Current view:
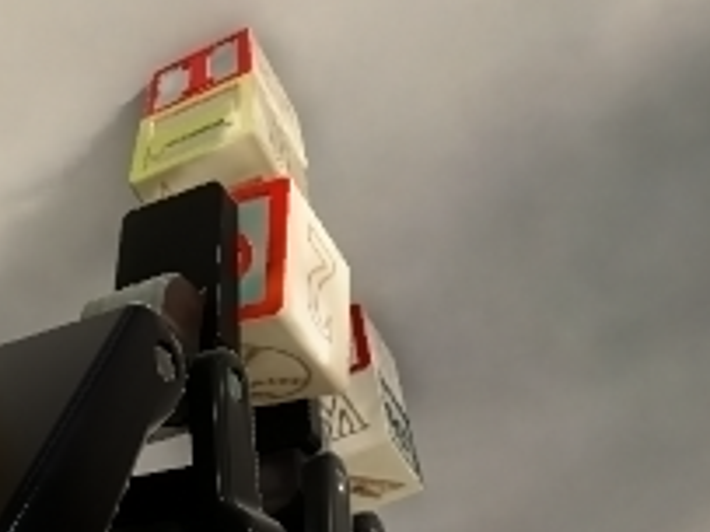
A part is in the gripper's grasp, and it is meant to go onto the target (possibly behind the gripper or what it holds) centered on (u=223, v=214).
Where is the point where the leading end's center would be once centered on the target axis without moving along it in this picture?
(223,240)
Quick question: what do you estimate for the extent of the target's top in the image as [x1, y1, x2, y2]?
[126, 128, 317, 290]
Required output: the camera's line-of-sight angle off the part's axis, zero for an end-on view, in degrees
52.4
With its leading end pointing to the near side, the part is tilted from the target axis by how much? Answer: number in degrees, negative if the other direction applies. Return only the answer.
16.8
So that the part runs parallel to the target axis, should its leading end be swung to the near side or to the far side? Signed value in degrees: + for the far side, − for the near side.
16.8
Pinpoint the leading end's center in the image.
(253,238)
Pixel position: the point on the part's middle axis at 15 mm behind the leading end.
(248,300)
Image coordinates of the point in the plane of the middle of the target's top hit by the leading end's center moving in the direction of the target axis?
(252,213)
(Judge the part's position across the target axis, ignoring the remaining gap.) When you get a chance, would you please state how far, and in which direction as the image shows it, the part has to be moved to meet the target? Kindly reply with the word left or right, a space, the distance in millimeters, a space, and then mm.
left 6.1 mm
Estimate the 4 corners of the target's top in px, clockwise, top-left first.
(126,185), (256,128), (317,242), (194,290)
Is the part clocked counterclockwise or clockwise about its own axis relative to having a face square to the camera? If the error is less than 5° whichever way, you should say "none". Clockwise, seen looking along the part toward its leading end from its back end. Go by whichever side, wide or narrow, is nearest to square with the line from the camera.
Counterclockwise
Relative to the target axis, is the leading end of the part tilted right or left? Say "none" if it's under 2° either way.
Right
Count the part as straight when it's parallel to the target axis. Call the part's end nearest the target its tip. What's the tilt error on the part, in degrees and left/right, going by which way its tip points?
6.0° right
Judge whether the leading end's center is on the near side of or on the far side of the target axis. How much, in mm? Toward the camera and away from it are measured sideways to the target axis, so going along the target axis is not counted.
0.2 mm to the near side
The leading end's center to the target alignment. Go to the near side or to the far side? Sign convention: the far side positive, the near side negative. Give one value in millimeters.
0.2
